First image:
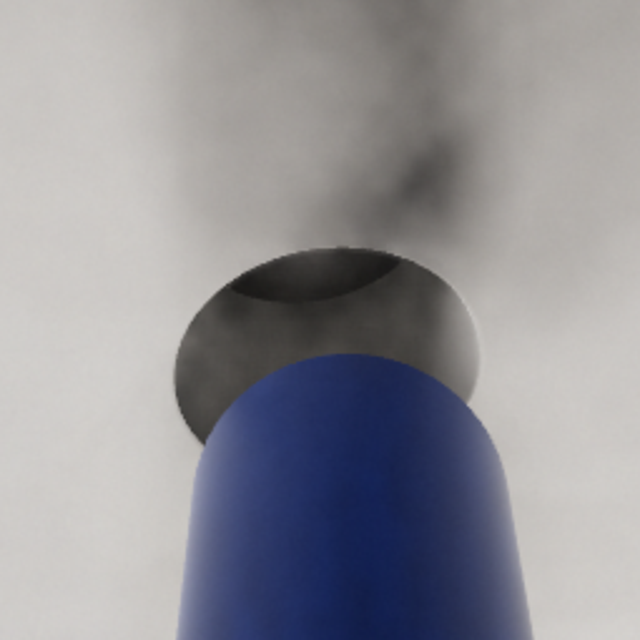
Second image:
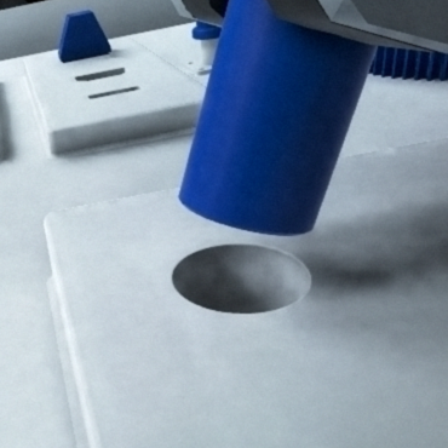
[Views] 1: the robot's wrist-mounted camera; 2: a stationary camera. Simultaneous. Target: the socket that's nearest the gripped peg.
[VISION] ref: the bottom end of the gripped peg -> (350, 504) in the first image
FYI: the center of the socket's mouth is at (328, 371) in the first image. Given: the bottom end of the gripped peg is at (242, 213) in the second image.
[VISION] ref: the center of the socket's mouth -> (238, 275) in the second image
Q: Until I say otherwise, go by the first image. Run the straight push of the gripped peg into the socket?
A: No. Swing the gripped peg's back end 4 deg right and 20 deg to the far side, pivoting on its leading end. Then slide it straight in.
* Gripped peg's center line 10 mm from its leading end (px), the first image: (353, 628)
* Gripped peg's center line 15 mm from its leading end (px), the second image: (280, 90)
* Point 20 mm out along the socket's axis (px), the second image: (239, 129)
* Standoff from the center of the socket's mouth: 9.0 mm
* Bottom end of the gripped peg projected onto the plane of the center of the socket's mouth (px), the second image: (242, 274)
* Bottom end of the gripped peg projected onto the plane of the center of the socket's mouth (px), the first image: (330, 365)
